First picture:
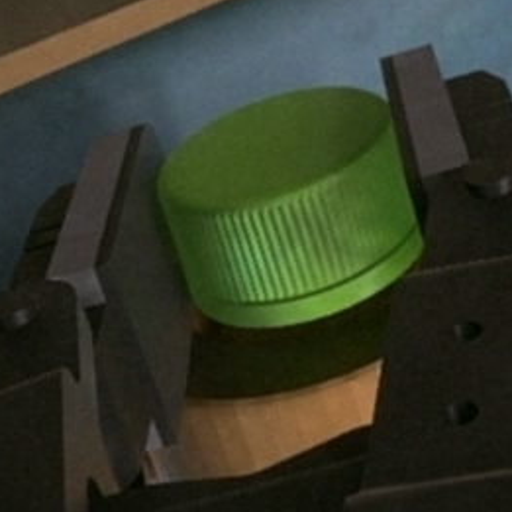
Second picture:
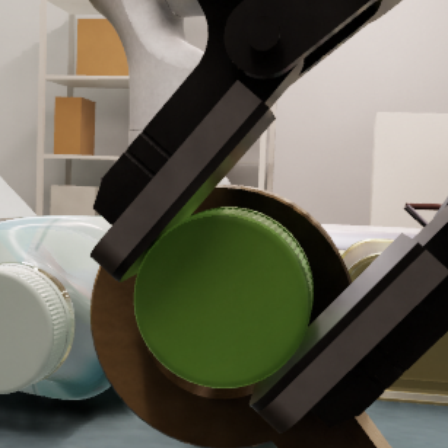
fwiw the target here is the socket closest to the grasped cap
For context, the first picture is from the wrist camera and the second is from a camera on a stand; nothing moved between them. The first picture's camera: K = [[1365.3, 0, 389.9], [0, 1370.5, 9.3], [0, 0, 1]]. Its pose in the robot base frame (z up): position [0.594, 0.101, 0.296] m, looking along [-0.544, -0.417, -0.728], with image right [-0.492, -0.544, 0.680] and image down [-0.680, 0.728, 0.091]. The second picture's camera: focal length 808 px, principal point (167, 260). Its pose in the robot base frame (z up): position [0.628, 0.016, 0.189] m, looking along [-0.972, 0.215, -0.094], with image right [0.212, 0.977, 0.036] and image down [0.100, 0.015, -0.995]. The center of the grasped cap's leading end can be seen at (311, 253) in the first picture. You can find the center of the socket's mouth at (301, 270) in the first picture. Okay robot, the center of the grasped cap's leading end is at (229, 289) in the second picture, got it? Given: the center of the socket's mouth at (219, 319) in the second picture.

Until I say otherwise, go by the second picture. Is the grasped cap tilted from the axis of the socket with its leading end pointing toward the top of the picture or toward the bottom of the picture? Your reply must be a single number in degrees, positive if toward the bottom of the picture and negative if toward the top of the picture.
-1

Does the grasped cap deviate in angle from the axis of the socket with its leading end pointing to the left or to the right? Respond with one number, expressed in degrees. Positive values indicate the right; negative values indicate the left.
0

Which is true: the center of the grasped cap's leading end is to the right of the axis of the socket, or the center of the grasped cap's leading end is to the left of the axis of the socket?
right

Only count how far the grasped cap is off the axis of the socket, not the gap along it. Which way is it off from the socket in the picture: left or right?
Right

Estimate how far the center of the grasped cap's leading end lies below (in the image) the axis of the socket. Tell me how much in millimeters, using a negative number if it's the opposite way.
-6.6
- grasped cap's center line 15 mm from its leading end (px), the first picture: (275, 146)
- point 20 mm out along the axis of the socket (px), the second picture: (206, 338)
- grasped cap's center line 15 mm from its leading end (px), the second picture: (220, 301)
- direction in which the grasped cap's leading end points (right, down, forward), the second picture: [0.17, -0.10, 0.98]
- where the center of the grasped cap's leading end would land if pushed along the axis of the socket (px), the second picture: (232, 285)
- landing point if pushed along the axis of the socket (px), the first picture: (323, 291)

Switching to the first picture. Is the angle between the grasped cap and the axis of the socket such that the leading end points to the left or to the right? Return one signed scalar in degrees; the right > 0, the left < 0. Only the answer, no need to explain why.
1
